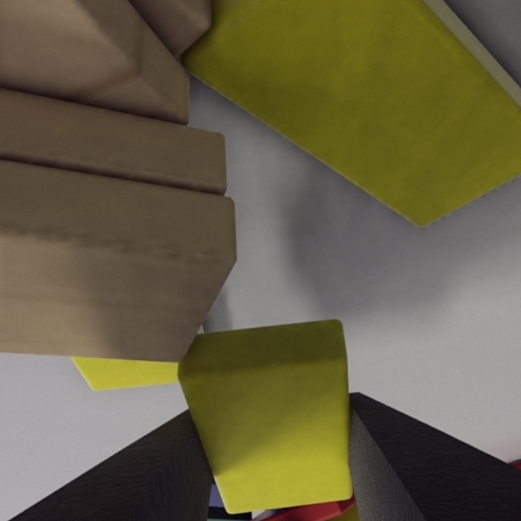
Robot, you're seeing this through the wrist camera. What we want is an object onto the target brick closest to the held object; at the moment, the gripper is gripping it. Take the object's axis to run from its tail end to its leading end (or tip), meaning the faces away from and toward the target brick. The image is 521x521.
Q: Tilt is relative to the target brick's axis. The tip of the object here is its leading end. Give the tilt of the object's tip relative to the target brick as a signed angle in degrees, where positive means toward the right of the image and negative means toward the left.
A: +2°
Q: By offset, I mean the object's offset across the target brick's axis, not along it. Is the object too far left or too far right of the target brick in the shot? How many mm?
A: Right, 23 mm
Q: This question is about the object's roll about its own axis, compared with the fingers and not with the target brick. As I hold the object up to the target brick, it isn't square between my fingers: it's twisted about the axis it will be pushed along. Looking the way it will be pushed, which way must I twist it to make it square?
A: Clockwise
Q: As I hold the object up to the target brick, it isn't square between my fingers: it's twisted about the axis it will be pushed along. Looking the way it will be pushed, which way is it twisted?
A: Counterclockwise
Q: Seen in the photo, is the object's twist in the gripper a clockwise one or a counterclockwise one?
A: It's a counterclockwise twist.
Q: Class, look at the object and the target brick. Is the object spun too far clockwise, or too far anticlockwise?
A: anticlockwise
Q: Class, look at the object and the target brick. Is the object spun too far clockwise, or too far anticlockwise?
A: anticlockwise
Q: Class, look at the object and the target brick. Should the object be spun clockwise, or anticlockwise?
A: clockwise
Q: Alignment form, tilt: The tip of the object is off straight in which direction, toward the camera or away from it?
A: The tip is off straight by 10° away from the camera.
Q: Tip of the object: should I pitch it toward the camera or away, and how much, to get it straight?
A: Toward, 10°
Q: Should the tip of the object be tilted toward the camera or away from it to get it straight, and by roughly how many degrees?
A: Toward the camera, 10°
